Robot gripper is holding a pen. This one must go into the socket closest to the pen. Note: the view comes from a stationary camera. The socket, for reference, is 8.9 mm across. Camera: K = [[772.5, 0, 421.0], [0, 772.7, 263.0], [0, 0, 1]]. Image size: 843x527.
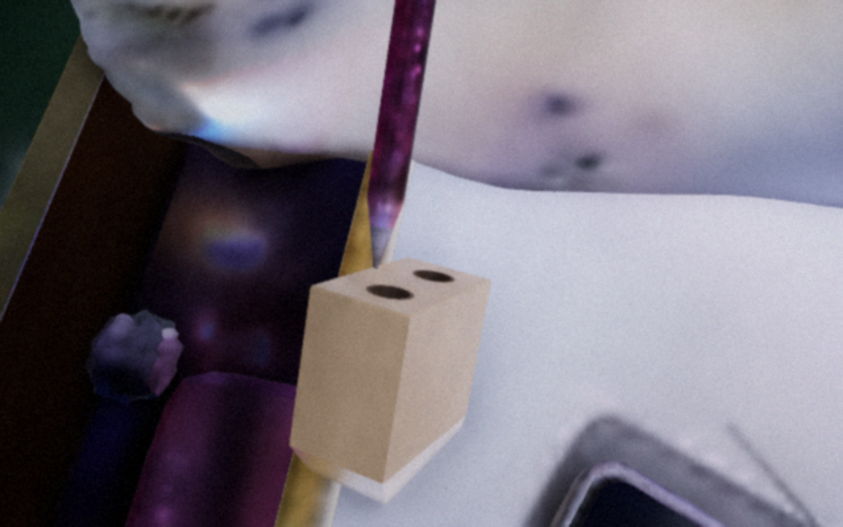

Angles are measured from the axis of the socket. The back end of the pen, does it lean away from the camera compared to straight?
Yes

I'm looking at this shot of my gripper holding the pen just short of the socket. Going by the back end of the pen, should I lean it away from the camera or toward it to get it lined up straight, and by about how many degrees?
Toward the camera, 6°

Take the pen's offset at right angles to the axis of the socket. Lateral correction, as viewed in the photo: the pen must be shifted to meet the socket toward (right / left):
Right

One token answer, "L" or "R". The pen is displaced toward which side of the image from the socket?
L
